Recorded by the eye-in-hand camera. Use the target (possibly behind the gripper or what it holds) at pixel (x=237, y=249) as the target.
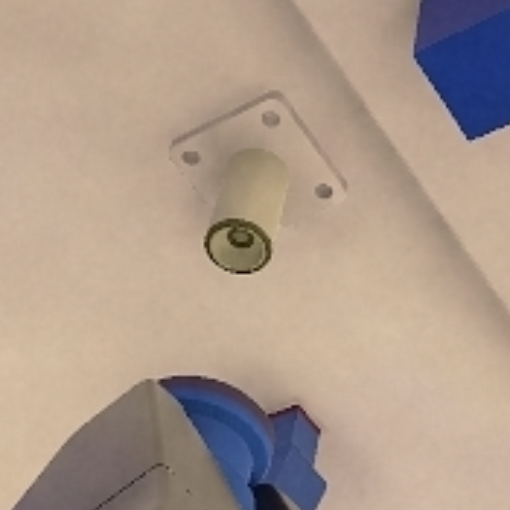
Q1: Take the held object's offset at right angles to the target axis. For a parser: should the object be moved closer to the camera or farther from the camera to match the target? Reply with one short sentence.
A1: It should be moved farther from the camera.
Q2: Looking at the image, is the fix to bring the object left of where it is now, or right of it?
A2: The fix is to bring it left.
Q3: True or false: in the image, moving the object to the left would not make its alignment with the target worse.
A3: True
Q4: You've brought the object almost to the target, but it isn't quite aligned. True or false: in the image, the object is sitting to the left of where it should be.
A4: False
